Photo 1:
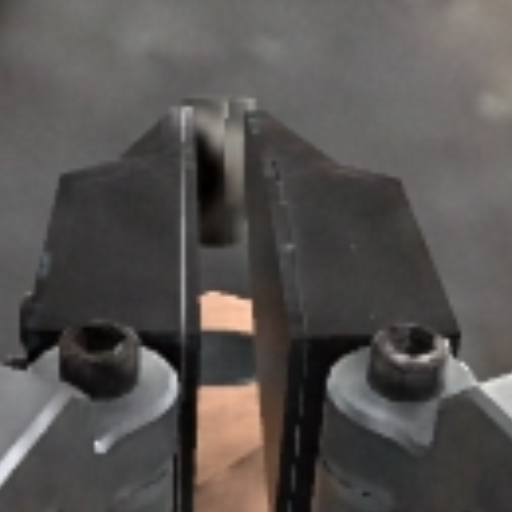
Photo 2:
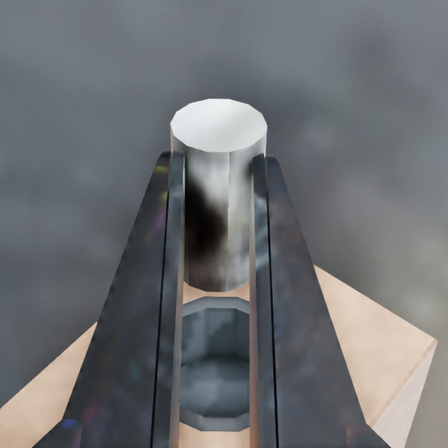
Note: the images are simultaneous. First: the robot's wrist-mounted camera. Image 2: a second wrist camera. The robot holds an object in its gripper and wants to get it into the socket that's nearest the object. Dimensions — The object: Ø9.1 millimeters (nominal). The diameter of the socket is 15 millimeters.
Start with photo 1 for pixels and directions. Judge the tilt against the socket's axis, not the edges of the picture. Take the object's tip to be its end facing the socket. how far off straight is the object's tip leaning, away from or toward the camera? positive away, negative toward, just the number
-9°
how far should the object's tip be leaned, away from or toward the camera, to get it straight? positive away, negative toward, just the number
+9°
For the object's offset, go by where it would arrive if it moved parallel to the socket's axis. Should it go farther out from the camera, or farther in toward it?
Farther in toward the camera, 3 mm.
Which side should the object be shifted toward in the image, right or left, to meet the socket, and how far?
Right, 1 mm
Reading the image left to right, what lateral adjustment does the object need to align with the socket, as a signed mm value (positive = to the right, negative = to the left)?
+1 mm
